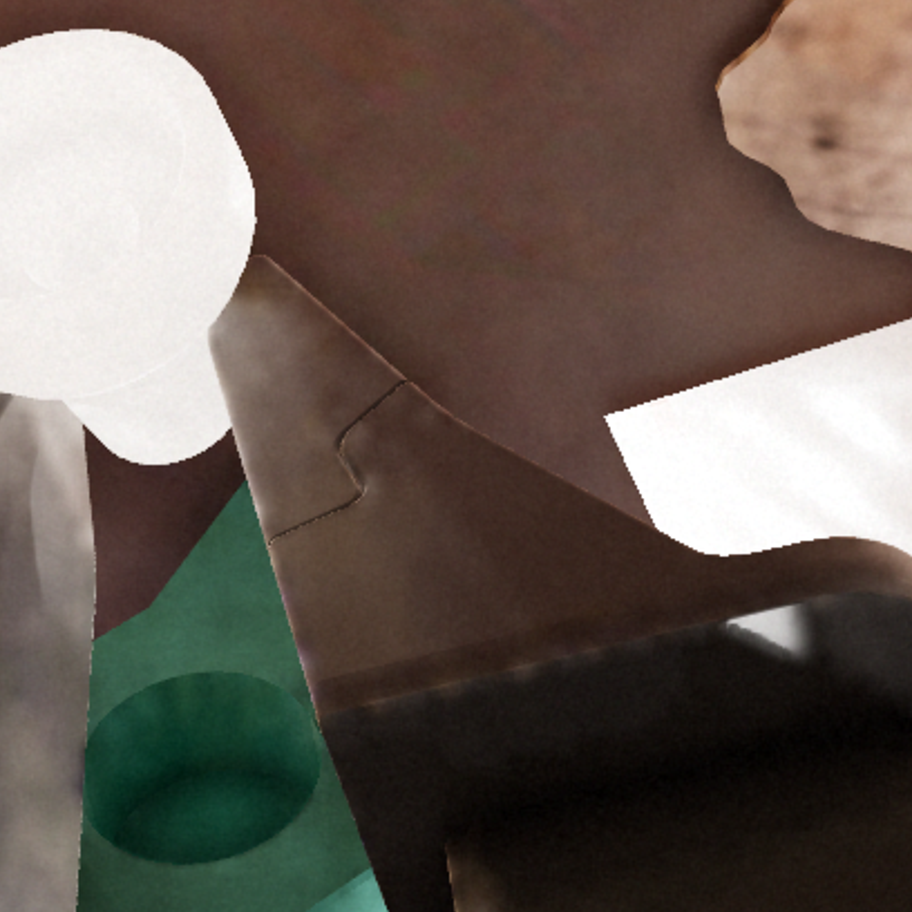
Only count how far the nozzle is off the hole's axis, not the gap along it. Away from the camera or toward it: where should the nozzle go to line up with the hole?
Toward it

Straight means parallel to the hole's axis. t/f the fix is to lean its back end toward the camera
false

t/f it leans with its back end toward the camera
true

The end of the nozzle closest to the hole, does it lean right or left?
It leans right.

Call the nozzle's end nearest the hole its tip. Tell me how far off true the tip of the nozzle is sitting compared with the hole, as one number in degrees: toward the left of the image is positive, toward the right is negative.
-11.0°

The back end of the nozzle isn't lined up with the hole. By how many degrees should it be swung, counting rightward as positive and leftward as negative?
+11.0°

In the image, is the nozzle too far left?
No
